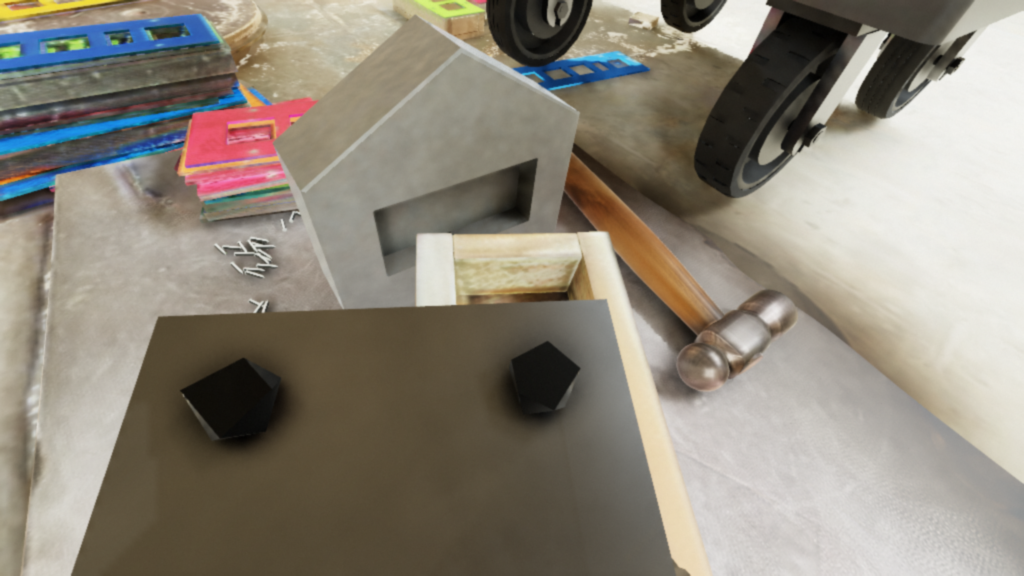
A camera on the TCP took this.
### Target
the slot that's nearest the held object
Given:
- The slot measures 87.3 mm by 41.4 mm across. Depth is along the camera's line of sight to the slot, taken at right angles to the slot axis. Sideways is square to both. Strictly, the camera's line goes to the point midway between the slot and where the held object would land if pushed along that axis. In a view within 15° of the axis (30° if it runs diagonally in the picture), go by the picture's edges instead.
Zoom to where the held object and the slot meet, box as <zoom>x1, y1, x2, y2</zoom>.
<zoom>230, 20, 650, 440</zoom>
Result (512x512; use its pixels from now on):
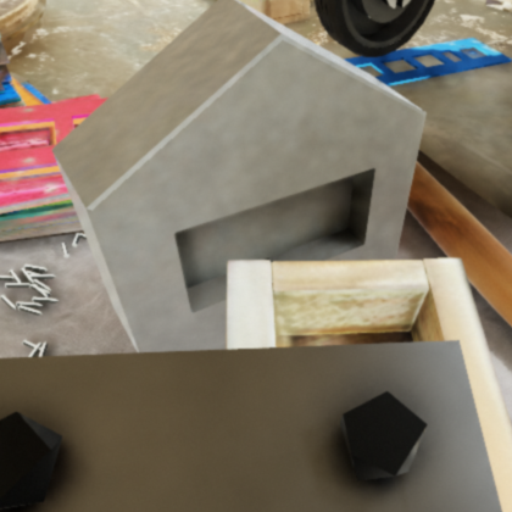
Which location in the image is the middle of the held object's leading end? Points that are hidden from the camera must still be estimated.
(342, 289)
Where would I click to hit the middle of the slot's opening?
(284, 239)
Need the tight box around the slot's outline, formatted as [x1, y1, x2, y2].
[173, 167, 375, 313]
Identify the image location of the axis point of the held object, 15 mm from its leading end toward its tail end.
(347, 323)
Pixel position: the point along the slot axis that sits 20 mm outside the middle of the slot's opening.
(310, 268)
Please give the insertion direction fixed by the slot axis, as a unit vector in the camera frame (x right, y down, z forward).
[-0.57, -0.66, 0.50]
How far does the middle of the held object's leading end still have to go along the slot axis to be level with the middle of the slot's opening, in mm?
36.4 mm
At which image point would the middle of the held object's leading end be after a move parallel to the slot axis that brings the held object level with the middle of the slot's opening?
(292, 235)
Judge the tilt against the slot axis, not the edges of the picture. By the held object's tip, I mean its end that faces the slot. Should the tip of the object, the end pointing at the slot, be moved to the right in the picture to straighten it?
No
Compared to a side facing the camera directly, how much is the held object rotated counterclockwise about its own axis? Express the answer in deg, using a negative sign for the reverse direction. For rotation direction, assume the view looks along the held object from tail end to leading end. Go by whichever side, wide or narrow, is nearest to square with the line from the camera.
-12
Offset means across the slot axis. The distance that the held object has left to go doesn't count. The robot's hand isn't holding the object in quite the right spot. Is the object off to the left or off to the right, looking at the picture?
It's off to the right.
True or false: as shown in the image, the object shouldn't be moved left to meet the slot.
False
